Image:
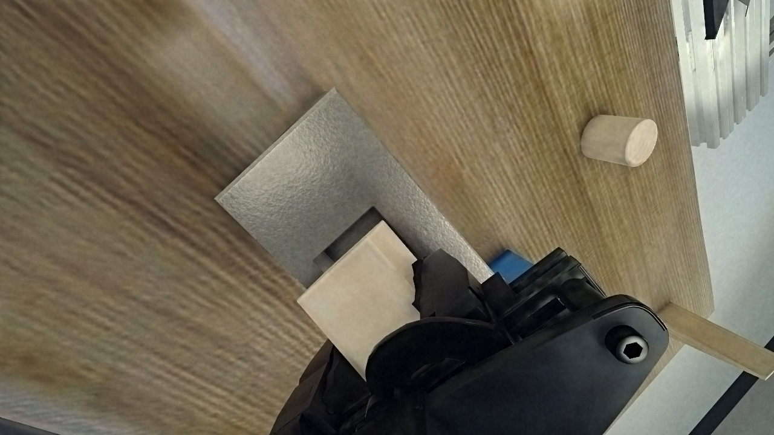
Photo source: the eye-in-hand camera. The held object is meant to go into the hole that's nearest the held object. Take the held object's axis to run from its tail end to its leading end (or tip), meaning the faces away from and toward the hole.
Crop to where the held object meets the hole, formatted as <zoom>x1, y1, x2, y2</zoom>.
<zoom>210, 95, 550, 435</zoom>
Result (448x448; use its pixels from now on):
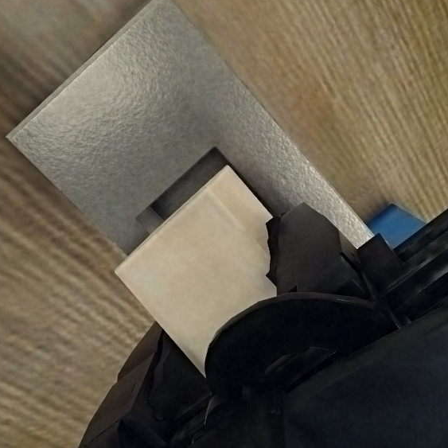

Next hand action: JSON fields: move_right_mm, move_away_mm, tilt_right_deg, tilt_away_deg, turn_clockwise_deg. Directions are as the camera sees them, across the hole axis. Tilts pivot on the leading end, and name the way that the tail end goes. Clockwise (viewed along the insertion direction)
{"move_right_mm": -2.6, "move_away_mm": -4.1, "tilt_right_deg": 10, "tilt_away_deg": 7, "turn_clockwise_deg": 1}
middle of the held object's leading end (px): [260, 282]
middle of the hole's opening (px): [247, 259]
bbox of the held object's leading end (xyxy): [150, 164, 375, 394]
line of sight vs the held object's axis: 23°
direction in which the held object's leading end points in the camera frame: [0.15, -0.13, 0.98]
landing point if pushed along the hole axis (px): [258, 270]
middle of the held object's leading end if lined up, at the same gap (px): [248, 270]
